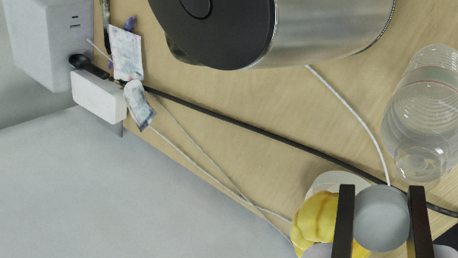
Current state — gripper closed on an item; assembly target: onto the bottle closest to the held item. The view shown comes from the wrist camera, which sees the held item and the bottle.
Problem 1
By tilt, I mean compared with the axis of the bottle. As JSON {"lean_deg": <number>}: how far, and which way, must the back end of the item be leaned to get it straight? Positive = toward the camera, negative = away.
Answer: {"lean_deg": -14}
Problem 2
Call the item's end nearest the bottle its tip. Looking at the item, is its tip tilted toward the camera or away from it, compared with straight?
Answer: away
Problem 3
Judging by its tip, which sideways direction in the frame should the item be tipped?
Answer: Right
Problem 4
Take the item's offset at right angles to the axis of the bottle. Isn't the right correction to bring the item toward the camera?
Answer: Yes
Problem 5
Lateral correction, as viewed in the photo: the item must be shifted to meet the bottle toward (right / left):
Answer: Right
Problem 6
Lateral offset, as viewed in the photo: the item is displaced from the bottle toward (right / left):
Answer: Left
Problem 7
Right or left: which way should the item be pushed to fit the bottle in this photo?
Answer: It should be pushed to the right.
